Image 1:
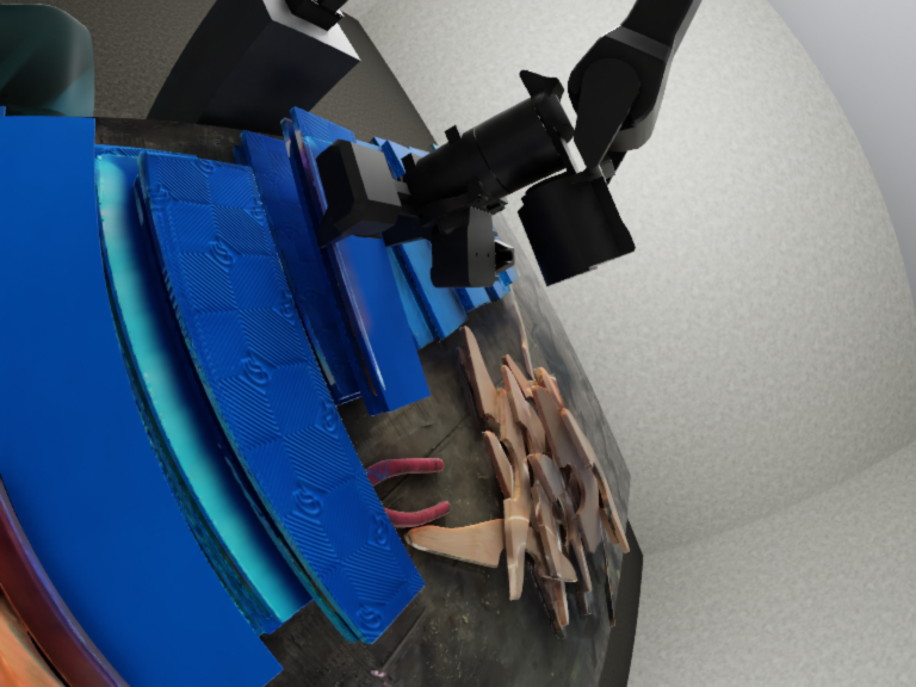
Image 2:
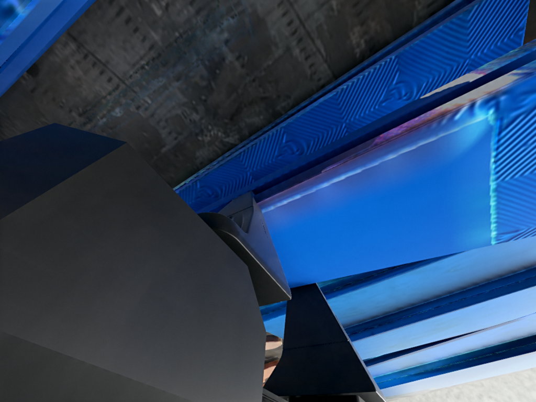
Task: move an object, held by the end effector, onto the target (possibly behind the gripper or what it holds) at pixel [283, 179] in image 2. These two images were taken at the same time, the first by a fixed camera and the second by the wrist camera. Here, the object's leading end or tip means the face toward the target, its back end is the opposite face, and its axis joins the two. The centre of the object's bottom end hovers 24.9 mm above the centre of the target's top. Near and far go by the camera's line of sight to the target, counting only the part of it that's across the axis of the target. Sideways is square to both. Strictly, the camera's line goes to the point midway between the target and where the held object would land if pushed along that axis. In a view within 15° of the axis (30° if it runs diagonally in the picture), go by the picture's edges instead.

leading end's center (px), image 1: x=339, y=255
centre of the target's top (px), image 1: x=306, y=245
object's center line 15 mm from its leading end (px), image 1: x=350, y=248
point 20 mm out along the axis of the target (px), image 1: x=319, y=233
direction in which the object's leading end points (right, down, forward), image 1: [-0.83, 0.28, 0.49]
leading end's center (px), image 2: x=258, y=225
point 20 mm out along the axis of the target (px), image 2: x=286, y=194
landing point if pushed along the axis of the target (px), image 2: x=258, y=204
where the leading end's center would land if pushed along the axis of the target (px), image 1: x=322, y=269

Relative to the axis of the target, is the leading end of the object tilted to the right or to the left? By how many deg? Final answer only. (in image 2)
7 deg right

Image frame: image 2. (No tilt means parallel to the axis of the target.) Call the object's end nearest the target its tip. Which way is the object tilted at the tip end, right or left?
Right

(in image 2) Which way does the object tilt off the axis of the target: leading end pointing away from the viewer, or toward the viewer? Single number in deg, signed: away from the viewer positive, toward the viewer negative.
-3

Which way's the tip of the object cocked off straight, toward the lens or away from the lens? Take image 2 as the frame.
Toward

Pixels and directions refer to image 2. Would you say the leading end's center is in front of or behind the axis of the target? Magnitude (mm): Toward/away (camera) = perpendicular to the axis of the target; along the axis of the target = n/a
19.4 mm behind

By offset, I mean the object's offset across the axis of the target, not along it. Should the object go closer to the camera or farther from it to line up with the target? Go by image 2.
Closer
